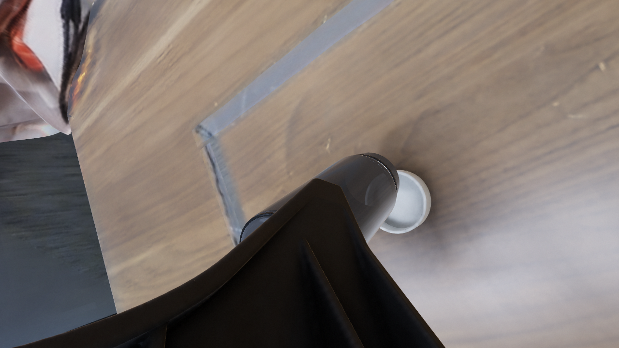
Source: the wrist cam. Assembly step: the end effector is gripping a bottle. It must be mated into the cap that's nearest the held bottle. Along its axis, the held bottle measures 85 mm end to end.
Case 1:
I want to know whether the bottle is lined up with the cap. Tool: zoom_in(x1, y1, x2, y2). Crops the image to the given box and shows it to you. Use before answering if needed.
zoom_in(330, 70, 500, 240)
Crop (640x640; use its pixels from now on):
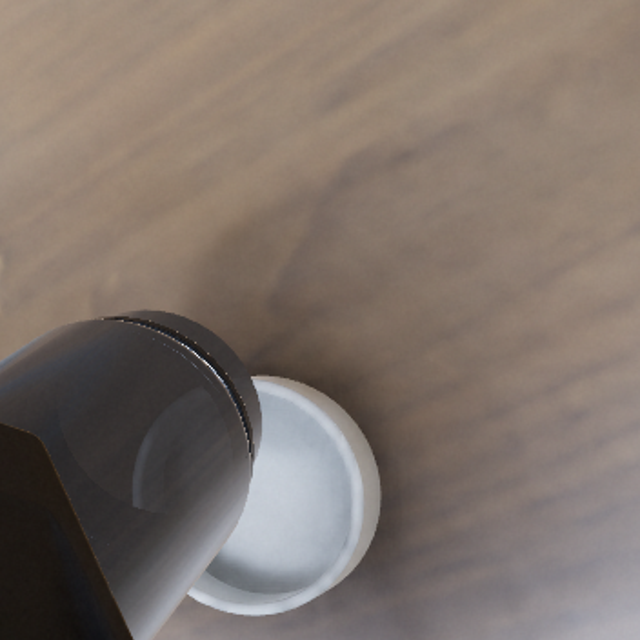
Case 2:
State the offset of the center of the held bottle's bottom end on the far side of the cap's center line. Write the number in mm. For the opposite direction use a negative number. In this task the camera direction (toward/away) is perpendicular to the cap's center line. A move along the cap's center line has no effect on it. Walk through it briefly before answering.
Leading end at (155, 414), cap at (240, 497)
Gap along the axis ≈ 17.1 mm
Pushed straight in, it lands at (199, 408)
Its miss has a component of 18.8 px farther from the camera
Scale that way ≈ 6.37 px/mm
Offset = 18.8 / 6.37 = 3.0 mm
So: 3.0
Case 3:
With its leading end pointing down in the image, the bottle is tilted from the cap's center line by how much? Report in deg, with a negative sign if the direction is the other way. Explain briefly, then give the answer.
Leading end at (155, 414)
20 mm back along its center line: (100, 464)
If it were straight, that would be at (94, 422)
The difference has a component of 42.6 px down in the image
At about 7.85 px/mm, that's 42.6 / 7.85 = 5.4 mm
Its rear end leans asin(5.4 / 20) = 16° that way, so its leading end points up in the image
So: -16
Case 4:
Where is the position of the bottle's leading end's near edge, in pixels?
(256, 390)
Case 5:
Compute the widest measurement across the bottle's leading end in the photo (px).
217
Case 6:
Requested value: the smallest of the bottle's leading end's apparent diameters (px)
190
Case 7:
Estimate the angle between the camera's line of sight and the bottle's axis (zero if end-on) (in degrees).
28
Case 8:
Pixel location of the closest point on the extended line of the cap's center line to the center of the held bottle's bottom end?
(199, 510)
